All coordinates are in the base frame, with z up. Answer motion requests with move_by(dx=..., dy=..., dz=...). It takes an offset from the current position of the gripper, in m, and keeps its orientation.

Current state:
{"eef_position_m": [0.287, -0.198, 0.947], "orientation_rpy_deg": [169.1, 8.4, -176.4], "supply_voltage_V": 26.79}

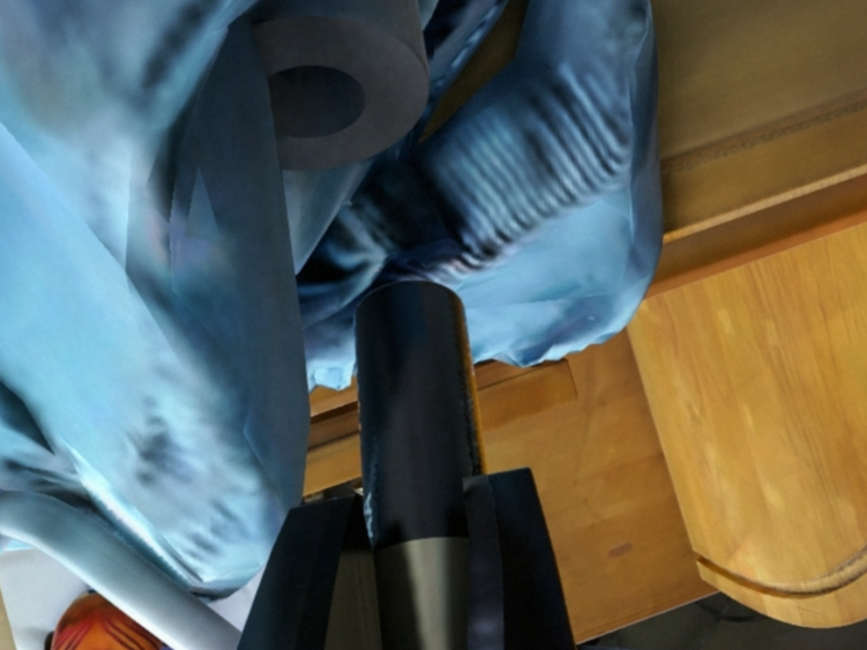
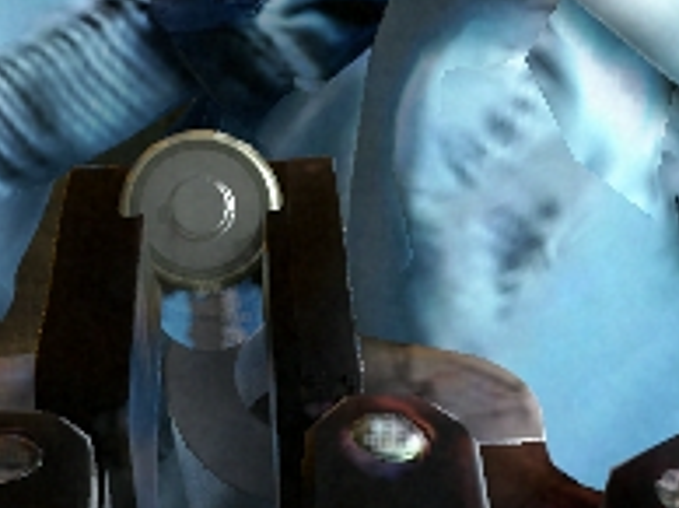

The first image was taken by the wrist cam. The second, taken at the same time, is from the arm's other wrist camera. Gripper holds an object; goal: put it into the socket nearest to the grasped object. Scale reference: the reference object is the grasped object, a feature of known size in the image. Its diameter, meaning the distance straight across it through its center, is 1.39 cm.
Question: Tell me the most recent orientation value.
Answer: [169.1, 8.4, -176.4]
